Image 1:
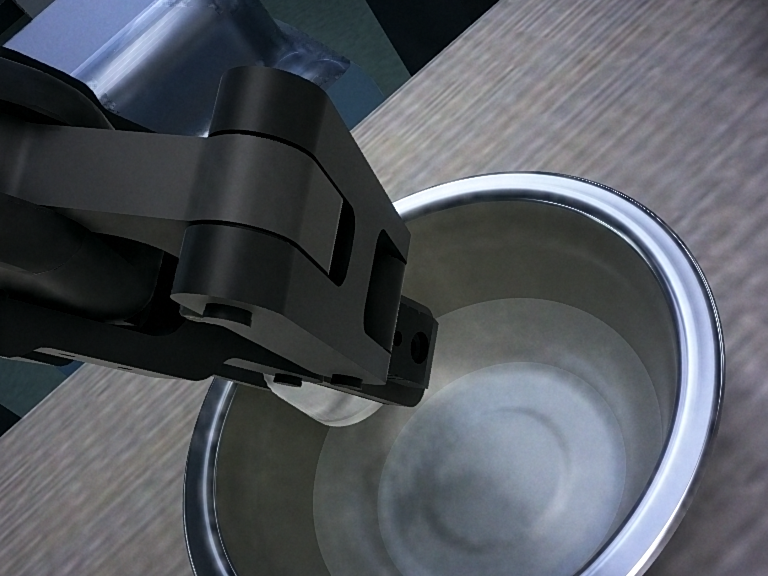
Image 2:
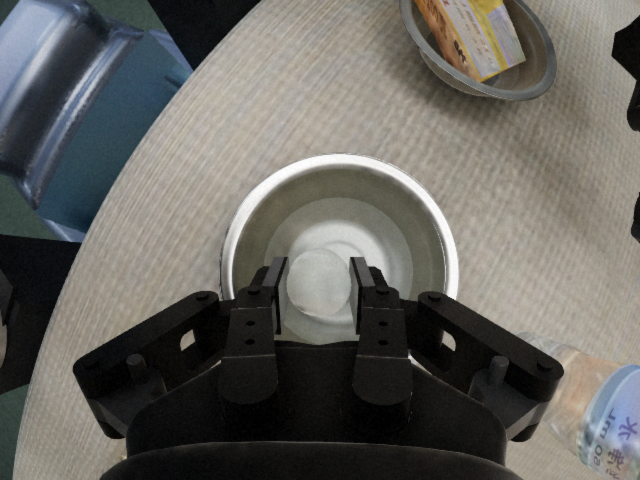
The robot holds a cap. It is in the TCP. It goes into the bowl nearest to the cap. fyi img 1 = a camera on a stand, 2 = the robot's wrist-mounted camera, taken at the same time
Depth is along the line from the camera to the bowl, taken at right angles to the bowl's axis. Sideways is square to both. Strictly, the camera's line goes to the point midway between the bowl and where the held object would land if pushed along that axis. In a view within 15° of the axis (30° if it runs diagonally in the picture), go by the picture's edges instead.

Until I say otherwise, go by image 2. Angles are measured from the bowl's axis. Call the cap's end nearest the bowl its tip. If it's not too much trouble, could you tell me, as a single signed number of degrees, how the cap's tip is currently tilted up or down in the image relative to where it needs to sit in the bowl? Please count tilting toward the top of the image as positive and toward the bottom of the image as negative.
+10°

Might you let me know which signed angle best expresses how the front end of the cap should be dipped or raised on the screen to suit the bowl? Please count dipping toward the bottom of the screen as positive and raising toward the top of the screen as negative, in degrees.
+10°

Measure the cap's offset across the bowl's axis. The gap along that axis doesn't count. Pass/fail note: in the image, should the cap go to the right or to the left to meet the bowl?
To the right

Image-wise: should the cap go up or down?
Up

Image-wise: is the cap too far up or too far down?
Too far down
